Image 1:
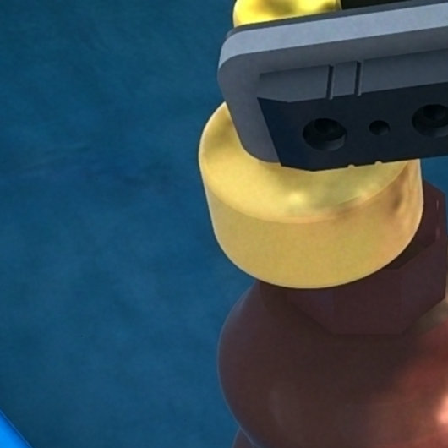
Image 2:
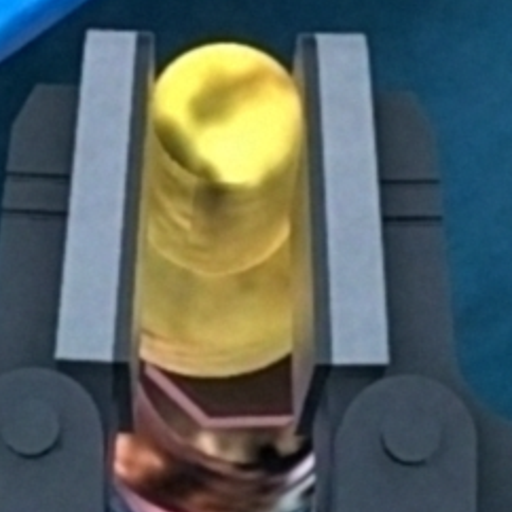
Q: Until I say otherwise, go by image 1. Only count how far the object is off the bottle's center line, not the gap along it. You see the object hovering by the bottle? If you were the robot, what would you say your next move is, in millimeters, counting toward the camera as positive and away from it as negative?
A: -5.2 mm
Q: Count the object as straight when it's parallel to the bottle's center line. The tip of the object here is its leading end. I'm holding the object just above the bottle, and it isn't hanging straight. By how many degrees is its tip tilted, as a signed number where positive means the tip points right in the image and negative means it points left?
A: 5°
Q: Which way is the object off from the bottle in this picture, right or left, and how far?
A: Left, 8.3 mm
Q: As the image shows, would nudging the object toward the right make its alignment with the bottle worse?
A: No
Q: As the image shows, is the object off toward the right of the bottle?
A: No
